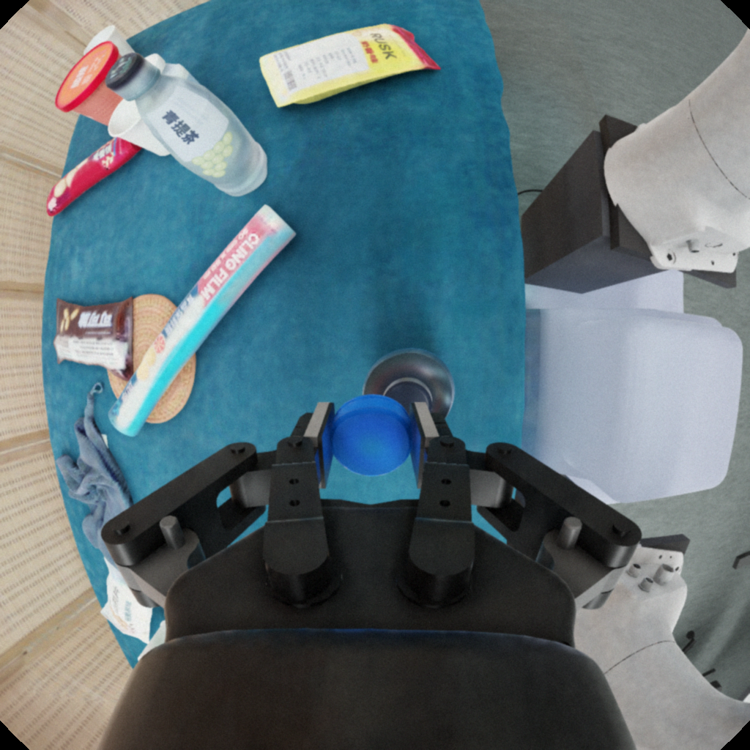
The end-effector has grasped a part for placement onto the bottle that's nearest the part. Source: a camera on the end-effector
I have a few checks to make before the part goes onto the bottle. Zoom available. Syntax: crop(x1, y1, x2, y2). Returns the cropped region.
crop(320, 330, 490, 500)
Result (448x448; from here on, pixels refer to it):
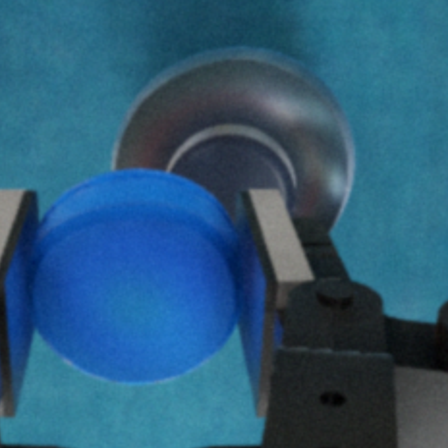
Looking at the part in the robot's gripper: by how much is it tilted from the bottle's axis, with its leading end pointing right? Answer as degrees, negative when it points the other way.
-7
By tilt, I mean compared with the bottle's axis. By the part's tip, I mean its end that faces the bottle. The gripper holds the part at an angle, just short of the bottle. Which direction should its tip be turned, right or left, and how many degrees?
Right, 7 degrees
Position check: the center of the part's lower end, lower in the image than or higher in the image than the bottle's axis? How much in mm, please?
2.8 mm lower
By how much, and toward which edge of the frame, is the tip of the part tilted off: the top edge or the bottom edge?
13° toward the top edge
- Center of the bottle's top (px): [228, 201]
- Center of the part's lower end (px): [136, 258]
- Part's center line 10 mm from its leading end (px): [136, 286]
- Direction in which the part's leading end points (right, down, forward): [-0.01, -0.31, 0.95]
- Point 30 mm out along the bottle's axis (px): [225, 232]
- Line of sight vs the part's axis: 27 deg
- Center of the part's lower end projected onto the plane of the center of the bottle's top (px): [158, 213]
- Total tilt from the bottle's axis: 14 deg
